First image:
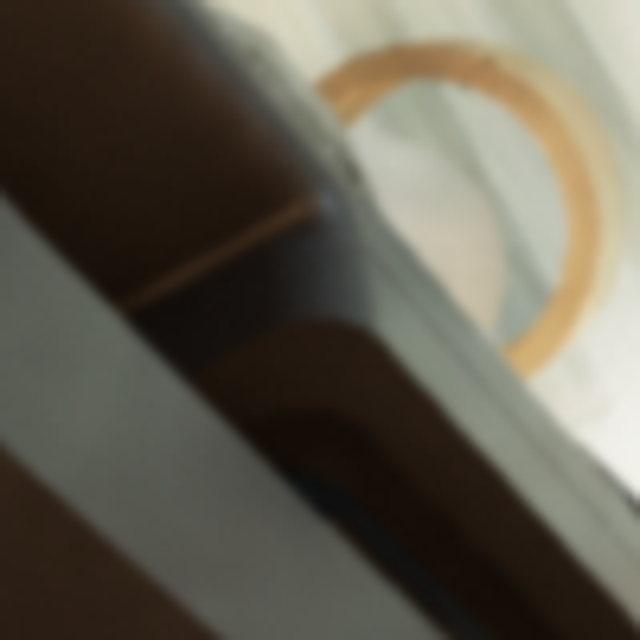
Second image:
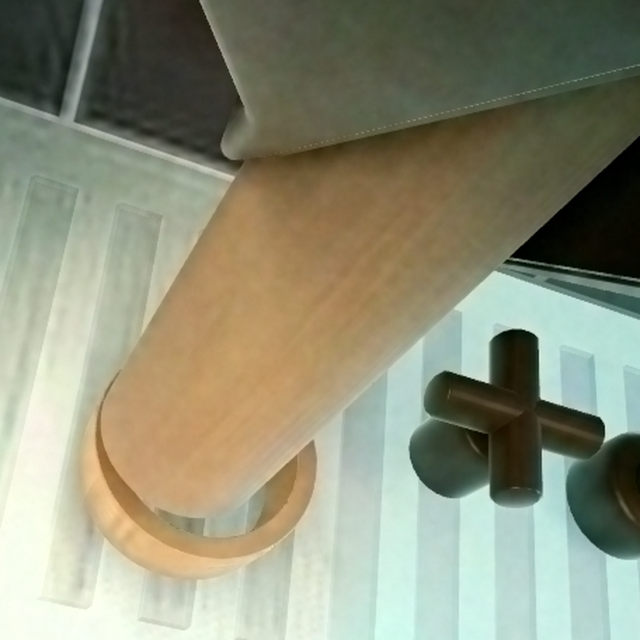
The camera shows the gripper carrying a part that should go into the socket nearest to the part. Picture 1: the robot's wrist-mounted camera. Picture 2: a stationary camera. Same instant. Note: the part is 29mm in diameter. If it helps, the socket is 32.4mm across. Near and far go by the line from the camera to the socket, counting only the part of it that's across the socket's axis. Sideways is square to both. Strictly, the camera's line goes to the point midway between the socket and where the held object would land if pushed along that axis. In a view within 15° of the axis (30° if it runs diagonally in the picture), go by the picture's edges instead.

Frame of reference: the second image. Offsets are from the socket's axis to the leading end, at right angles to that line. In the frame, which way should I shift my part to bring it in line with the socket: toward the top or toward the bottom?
top
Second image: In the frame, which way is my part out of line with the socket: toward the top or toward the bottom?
bottom
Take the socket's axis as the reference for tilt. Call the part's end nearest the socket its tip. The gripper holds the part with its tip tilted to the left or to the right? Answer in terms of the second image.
The tip is tilted to the left.
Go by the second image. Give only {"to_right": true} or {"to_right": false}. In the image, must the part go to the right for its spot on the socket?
{"to_right": true}
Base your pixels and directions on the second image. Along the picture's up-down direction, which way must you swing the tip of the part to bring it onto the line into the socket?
Upward
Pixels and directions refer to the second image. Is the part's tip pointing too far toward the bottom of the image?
Yes
